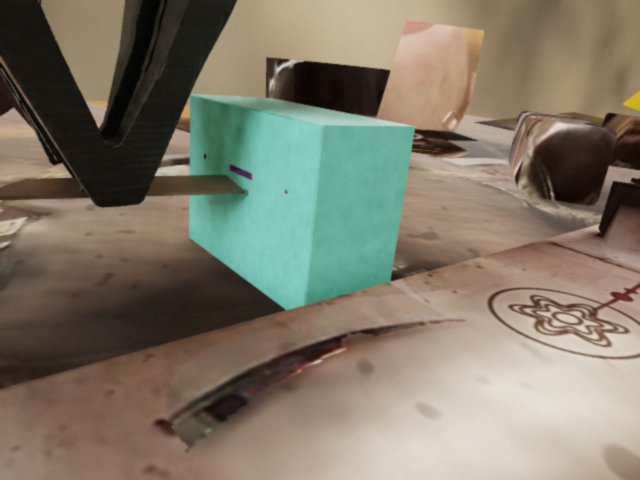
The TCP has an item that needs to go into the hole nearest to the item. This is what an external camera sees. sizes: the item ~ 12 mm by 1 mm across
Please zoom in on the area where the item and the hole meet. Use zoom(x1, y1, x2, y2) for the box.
zoom(110, 90, 290, 270)
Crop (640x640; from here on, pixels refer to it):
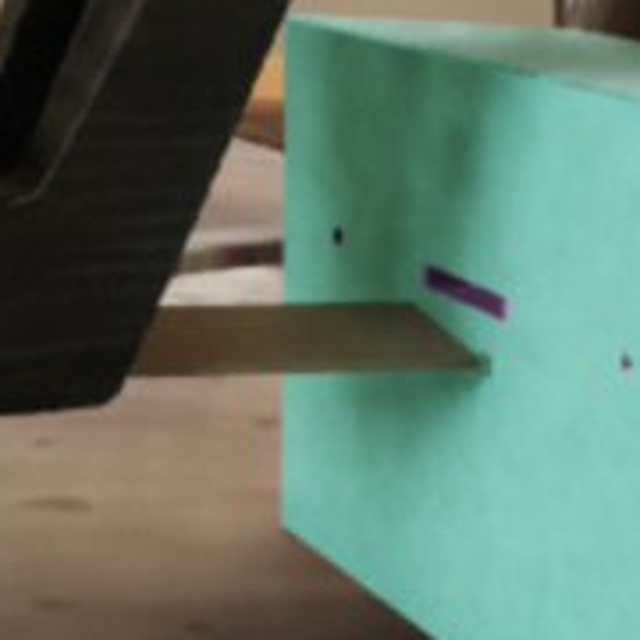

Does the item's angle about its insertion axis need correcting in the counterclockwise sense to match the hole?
Yes.

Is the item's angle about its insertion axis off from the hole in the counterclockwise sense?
No.

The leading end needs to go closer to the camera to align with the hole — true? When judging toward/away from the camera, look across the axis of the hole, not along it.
Yes

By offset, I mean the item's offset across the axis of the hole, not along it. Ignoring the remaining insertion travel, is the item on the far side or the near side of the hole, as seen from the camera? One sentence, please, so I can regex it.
It is on the far side.

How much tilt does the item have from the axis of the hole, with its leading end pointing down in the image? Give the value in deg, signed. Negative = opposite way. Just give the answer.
2

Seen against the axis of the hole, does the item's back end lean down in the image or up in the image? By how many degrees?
Up, 2°
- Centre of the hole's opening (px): [464, 291]
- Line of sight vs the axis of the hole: 61°
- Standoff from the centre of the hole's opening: 2 mm
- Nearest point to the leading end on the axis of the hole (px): [448, 292]
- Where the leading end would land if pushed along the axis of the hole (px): [460, 332]
